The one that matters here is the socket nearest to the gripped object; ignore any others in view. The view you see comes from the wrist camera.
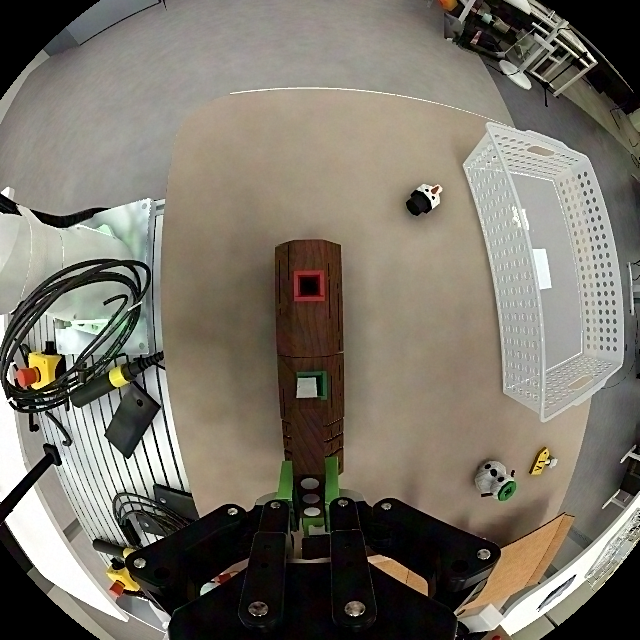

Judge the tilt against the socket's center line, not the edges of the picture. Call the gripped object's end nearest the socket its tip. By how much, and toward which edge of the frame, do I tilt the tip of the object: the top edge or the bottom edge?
13.0° toward the bottom edge
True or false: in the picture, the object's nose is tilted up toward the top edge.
True
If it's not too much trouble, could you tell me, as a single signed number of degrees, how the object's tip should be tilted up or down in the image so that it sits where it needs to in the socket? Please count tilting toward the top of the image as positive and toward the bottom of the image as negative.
-13.0°
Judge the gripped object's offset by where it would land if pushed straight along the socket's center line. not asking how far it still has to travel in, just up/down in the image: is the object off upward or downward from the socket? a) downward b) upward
b
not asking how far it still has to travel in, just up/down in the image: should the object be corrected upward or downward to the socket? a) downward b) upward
a
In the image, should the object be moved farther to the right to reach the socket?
Yes
